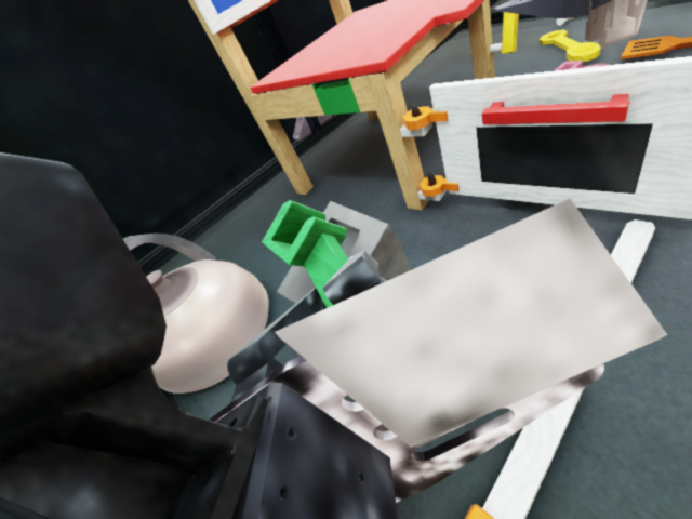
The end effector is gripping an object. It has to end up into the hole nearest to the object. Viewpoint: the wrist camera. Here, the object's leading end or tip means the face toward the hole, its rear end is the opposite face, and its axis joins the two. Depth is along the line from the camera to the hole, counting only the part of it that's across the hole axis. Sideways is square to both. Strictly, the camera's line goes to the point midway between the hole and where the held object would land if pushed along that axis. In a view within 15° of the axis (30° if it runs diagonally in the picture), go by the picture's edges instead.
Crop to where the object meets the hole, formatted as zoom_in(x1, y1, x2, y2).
zoom_in(270, 160, 410, 300)
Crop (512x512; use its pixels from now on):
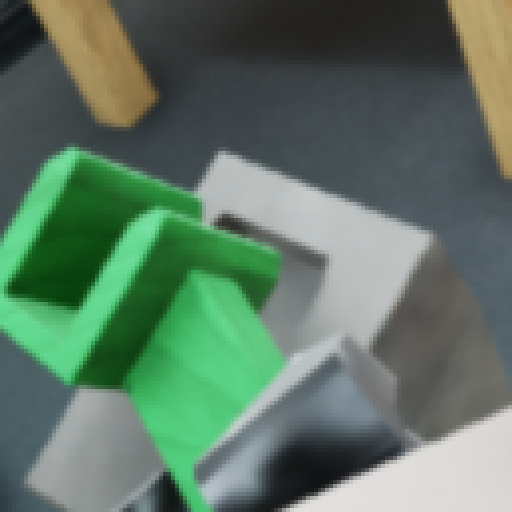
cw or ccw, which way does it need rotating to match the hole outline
ccw
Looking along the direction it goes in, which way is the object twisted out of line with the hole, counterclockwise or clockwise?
It's twisted 10° clockwise out of line.
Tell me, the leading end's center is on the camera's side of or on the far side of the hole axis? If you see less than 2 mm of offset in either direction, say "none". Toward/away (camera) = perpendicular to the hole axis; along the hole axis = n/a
Camera's side
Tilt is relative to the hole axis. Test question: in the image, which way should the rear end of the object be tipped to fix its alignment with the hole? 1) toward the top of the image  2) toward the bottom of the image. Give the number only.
1
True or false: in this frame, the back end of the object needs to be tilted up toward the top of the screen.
True
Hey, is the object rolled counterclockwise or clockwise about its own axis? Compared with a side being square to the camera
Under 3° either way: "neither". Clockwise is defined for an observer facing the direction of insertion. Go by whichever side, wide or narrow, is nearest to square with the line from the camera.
Clockwise
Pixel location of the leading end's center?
[200, 296]
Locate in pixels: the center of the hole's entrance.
[230, 311]
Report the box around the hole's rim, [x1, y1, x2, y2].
[127, 208, 337, 422]
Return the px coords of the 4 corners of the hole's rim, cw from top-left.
[217, 208], [337, 260], [244, 422], [127, 360]
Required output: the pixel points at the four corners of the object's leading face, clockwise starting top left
[194, 193], [291, 261], [206, 400], [115, 328]
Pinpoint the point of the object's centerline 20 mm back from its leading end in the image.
[137, 280]
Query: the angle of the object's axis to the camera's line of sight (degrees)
31
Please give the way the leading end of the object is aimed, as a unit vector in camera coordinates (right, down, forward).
[0.45, 0.08, 0.89]
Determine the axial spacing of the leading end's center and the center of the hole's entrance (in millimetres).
15
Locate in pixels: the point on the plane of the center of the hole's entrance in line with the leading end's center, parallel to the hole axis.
[236, 327]
